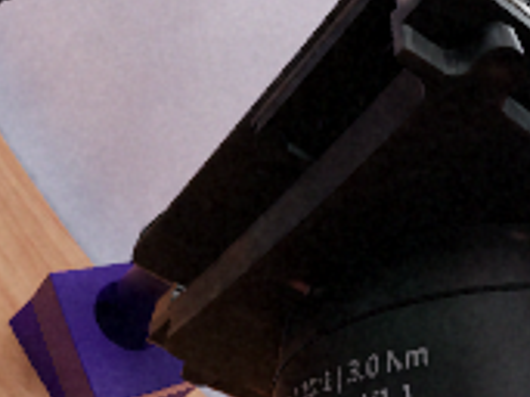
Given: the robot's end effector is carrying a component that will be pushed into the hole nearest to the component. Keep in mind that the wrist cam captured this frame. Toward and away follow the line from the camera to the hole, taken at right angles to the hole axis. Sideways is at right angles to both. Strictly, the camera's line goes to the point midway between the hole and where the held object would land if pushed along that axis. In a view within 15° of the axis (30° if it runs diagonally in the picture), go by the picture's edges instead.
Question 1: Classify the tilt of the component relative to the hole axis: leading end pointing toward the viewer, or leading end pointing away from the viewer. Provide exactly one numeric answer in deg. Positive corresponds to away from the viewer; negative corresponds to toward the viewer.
7.2
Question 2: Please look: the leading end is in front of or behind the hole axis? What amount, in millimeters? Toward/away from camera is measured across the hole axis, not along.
9.0 mm behind
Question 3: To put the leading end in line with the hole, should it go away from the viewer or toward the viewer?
toward
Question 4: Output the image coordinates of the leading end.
(149, 299)
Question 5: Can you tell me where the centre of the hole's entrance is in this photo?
(130, 314)
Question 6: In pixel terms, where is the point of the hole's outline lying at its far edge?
(154, 294)
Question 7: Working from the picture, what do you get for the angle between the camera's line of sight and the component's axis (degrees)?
26.5
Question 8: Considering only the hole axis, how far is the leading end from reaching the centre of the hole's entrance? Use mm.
Unclear at this size: probably 0 to 18 mm. A closer look would settle it.
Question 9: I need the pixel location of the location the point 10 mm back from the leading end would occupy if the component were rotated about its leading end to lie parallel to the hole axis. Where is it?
(157, 292)
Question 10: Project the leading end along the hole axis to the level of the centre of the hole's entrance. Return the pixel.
(142, 305)
